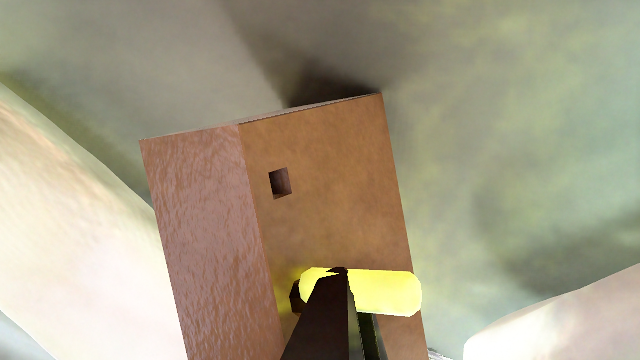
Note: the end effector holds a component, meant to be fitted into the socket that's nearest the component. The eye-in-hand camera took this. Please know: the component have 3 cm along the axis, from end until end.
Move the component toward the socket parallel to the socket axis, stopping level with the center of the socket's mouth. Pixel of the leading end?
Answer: x=305, y=286
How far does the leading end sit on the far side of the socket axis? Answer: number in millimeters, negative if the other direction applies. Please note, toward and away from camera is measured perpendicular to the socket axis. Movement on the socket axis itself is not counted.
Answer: 0.6
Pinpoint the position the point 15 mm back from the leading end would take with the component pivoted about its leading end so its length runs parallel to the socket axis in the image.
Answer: x=358, y=289
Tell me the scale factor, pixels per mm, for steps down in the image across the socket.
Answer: 4.5
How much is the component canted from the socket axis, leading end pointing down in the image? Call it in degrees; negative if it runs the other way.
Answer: 0
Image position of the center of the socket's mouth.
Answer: x=303, y=297
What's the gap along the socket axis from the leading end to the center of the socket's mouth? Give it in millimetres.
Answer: 0.2 mm
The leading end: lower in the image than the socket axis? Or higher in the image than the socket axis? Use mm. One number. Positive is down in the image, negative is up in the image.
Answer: -2.5
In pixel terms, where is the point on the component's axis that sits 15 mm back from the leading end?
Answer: x=358, y=290
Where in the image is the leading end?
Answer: x=306, y=286
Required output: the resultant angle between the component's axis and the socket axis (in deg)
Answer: 0
